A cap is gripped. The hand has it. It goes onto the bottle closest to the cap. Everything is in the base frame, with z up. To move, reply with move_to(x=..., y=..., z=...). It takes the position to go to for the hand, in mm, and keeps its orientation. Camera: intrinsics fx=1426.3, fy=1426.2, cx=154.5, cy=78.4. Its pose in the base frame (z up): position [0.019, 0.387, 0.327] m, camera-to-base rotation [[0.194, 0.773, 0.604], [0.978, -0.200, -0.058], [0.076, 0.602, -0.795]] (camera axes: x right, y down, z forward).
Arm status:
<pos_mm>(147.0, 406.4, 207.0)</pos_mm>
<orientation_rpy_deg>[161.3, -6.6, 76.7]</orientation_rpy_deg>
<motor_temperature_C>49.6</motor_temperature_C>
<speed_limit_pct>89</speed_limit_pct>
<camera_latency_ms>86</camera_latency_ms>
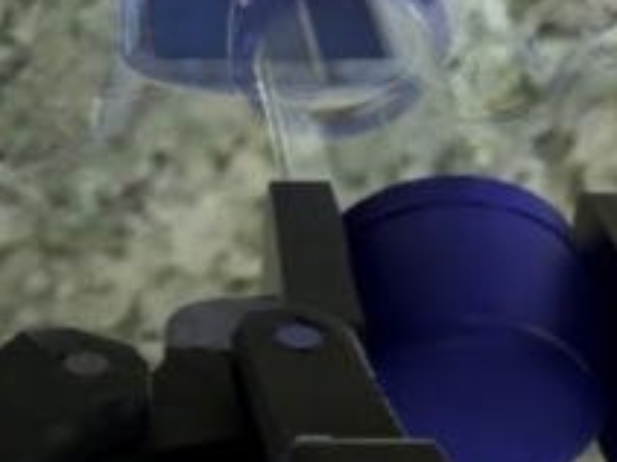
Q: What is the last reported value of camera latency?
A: 86 ms
